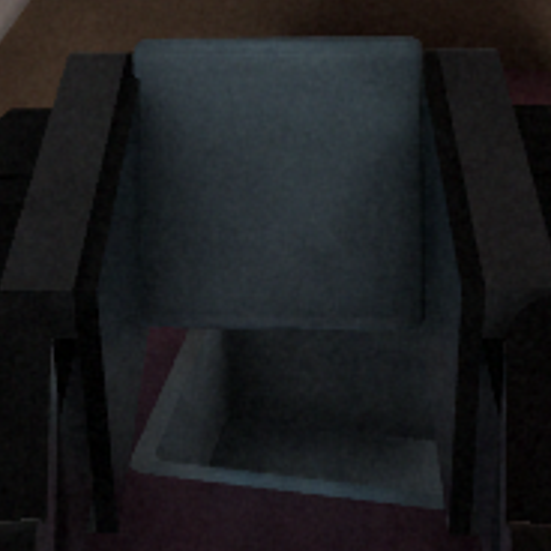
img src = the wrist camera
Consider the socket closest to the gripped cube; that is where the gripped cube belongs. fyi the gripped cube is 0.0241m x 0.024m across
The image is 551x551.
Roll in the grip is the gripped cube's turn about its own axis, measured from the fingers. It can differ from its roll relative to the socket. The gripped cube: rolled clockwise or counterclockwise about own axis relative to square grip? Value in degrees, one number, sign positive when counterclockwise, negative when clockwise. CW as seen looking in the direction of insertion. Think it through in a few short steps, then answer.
Across its leading end, its midline runs from (156, 305) to (423, 308)
Square in the fingers, that would run from (155, 307) to (422, 306)
So it's rolled about 4° clockwise
Final answer: -4
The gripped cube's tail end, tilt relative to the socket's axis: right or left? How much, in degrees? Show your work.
Leading end at (288, 307)
20 mm back along its center line: (286, 84)
If it were straight, that would be at (283, 106)
The difference has a component of 2.9 px right
At about 11.52 px/mm, that's 2.9 / 11.52 = 0.3 mm
Its tail end leans asin(0.3 / 20) = 1° that way, so its leading end points left
Final answer: Right, 1 deg
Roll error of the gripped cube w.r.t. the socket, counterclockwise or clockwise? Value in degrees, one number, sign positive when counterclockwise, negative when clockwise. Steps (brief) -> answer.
Across its leading end, its midline runs from (156, 305) to (423, 308)
Matched to the socket, that would run from (160, 303) to (422, 311)
So it's rolled about 7° counterclockwise
Final answer: 7
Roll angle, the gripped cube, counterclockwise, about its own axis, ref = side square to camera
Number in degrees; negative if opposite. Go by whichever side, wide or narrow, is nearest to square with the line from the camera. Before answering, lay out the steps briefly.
Across its leading end, its midline runs from (156, 305) to (423, 308)
Square to the camera, that would run from (155, 307) to (422, 306)
So it's rolled about 4° clockwise
Final answer: -4
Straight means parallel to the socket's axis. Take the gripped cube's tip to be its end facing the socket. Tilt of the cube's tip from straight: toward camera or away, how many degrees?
Toward, 24°
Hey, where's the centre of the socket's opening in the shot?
(323, 388)
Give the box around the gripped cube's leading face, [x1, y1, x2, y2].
[133, 285, 425, 333]
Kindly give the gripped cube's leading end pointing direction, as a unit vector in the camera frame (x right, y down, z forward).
[0.01, 1.00, 0.02]
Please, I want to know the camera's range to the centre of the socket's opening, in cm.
14.5 cm
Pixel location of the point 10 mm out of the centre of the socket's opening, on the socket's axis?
(321, 295)
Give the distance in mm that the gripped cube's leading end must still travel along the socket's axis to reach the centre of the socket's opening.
8.4 mm
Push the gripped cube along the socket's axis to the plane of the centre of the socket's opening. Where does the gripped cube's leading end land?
(290, 384)
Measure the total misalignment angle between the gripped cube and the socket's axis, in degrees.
24 deg
